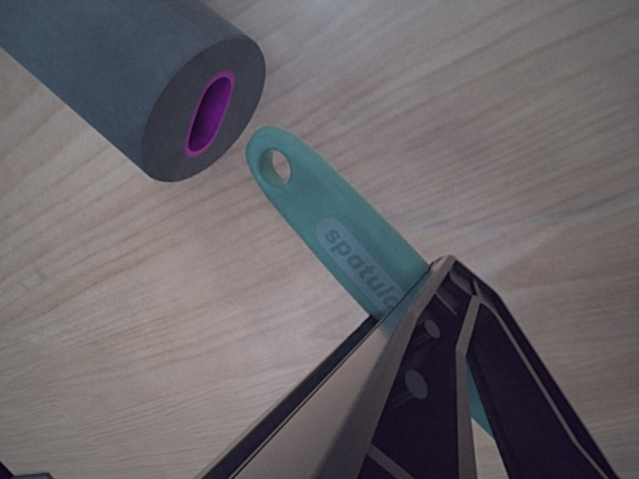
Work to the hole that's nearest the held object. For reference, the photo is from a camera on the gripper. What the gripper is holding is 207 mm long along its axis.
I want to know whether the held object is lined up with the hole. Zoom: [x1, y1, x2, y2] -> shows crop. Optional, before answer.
[160, 10, 540, 390]
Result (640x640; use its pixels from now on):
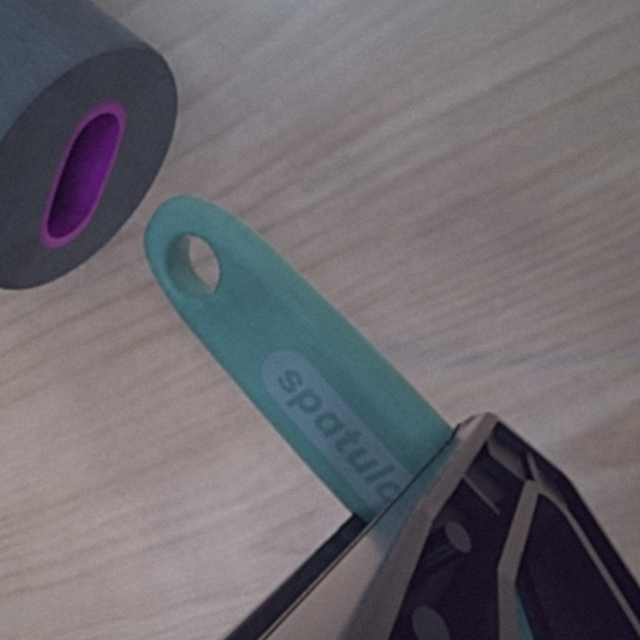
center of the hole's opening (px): (82, 178)
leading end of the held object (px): (157, 212)
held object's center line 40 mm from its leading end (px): (387, 457)
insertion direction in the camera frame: [-0.76, -0.63, 0.16]
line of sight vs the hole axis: 60.7°
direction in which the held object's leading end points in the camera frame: [-0.68, -0.73, 0.06]
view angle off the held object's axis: 71.2°
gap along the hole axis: 1.05 cm
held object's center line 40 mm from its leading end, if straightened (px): (421, 425)
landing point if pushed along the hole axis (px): (94, 161)
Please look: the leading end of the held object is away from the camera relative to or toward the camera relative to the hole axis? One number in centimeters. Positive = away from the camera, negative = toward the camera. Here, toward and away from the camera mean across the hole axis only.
-0.04
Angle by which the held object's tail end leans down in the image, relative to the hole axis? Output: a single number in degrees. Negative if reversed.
7.6
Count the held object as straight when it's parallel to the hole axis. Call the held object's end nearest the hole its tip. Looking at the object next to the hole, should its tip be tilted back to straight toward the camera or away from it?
Its tip should be tilted back away from the camera.
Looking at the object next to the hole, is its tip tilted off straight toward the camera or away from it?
Its tip is tilted off toward the camera.
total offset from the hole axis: 0.26 cm
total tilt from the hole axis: 9.1°
